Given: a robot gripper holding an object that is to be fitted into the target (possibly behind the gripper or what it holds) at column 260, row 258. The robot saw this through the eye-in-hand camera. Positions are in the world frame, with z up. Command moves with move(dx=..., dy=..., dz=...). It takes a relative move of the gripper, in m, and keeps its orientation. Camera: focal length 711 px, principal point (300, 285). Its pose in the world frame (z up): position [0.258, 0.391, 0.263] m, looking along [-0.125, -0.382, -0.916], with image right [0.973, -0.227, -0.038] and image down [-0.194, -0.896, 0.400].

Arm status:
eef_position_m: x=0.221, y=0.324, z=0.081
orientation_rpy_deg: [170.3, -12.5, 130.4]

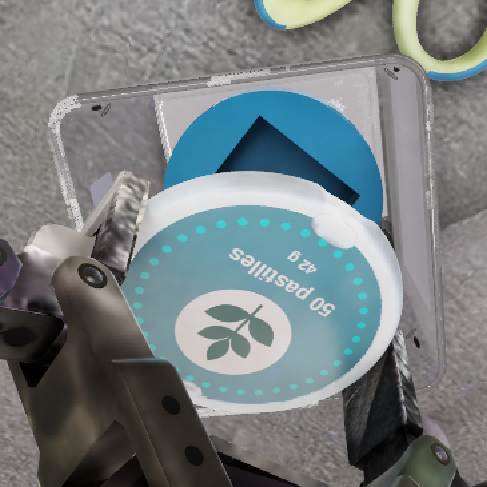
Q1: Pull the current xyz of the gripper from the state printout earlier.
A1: x=0.221, y=0.324, z=0.081
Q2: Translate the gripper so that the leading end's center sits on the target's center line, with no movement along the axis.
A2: move(dx=0.002, dy=0.005, dz=0.000)
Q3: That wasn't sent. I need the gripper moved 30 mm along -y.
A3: move(dx=0.000, dy=-0.030, dz=0.000)
